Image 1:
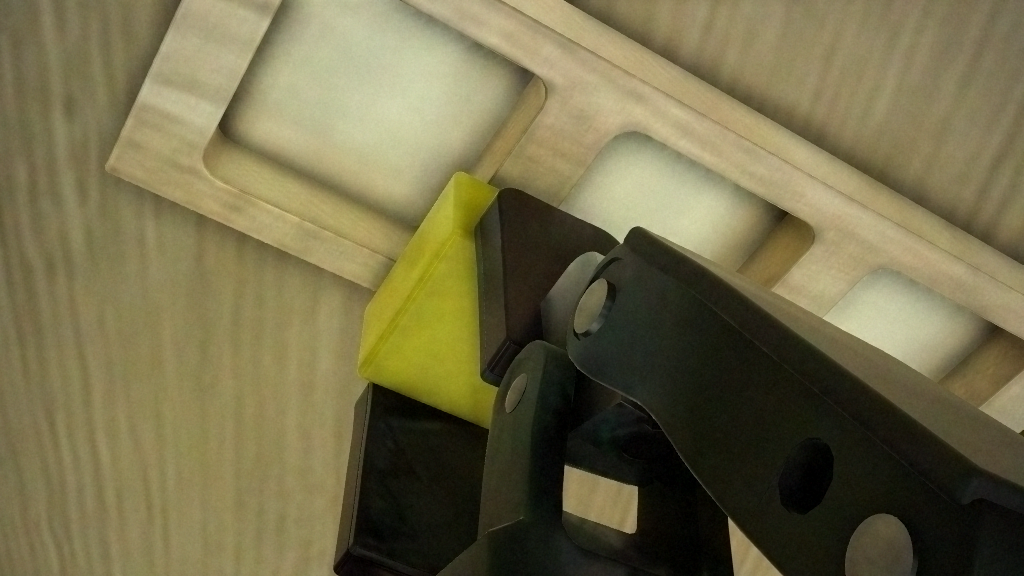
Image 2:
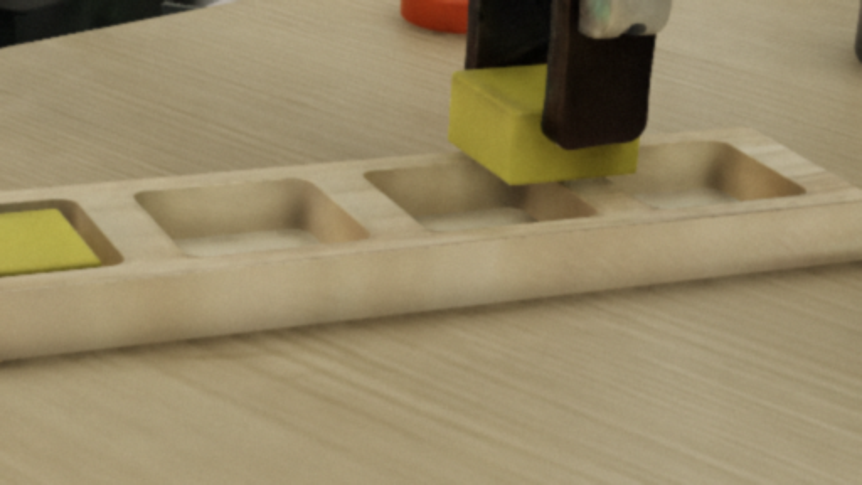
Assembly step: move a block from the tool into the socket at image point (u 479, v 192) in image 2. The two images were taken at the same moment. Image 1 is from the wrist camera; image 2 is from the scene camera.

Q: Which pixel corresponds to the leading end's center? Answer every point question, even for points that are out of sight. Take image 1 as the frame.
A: (493, 280)
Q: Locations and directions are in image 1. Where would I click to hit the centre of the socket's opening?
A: (652, 268)
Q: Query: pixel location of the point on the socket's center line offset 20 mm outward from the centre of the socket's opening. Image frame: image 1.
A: (669, 349)
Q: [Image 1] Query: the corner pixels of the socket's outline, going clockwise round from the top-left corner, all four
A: (624, 121), (825, 232), (675, 390), (486, 303)
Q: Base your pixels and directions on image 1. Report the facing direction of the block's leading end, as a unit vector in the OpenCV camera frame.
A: [-0.02, -0.61, 0.79]
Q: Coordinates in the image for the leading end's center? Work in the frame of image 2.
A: (540, 158)
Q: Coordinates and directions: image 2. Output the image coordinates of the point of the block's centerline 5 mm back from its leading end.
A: (542, 136)
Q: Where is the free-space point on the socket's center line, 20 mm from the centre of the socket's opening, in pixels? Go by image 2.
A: (484, 101)
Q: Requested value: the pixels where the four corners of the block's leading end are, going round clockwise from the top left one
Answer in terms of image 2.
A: (445, 142), (569, 131), (638, 175), (509, 187)
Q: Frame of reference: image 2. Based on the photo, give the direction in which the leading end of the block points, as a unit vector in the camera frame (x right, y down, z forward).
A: [-0.06, 0.94, 0.34]
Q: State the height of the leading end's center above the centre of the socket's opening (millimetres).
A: 1
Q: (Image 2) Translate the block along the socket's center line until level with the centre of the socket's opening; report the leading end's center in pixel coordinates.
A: (540, 163)
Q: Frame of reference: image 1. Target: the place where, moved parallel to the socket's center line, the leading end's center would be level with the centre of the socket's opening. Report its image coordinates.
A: (493, 276)
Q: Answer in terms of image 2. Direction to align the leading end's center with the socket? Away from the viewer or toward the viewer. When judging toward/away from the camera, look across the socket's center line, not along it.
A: Toward
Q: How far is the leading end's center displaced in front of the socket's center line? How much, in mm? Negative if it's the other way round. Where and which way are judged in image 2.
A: -23
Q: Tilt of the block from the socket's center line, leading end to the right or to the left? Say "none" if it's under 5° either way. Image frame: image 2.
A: none
